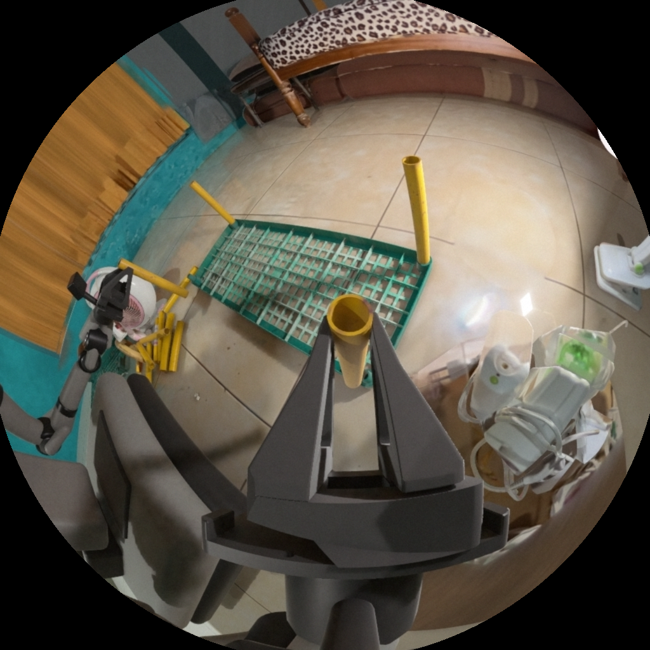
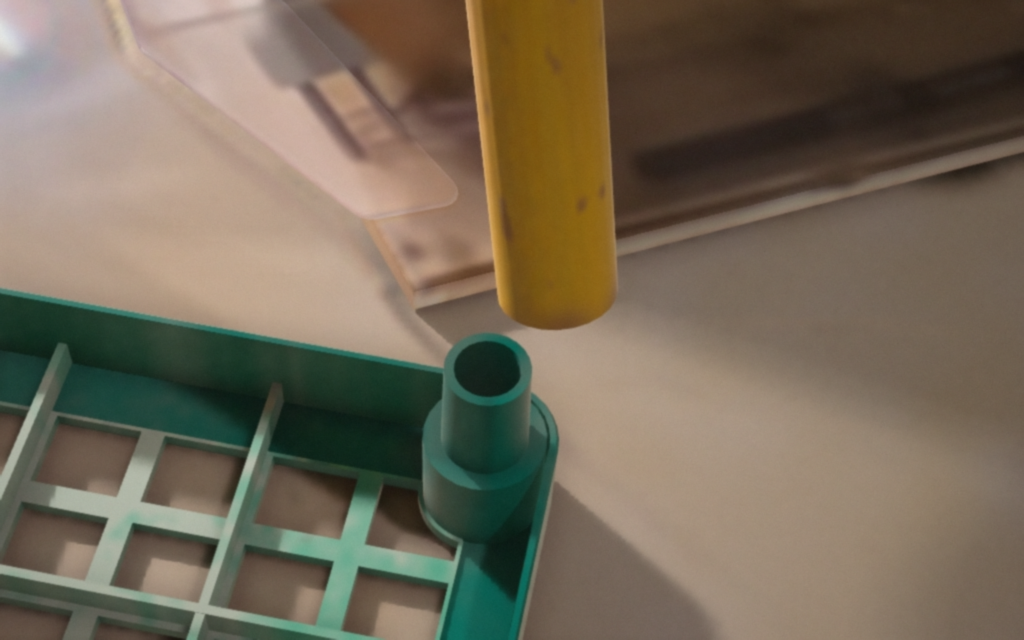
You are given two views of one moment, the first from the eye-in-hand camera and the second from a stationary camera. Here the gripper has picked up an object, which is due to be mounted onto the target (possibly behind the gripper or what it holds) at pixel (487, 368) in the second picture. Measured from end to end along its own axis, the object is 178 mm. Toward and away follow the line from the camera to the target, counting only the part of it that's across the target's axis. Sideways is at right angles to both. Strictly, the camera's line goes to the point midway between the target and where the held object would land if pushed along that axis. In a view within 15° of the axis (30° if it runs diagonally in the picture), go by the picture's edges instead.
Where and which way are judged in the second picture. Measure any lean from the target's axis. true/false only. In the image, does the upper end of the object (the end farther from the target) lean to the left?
true

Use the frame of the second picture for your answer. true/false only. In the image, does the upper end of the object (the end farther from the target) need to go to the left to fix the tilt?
false

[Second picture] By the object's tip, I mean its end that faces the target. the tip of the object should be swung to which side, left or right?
left

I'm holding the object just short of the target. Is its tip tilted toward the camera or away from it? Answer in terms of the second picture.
Toward the camera.

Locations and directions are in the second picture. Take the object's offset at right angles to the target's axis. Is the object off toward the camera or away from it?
toward

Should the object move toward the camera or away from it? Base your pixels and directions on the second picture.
away

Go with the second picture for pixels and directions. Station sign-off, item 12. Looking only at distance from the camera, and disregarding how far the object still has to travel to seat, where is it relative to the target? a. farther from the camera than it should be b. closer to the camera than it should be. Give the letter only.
b

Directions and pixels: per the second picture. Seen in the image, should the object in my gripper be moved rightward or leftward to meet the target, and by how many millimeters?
Leftward, 10.9 mm

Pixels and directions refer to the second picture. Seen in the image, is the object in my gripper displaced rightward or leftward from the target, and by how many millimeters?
Rightward, 10.9 mm

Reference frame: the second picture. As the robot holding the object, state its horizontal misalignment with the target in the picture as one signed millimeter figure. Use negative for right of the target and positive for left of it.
-10.9 mm
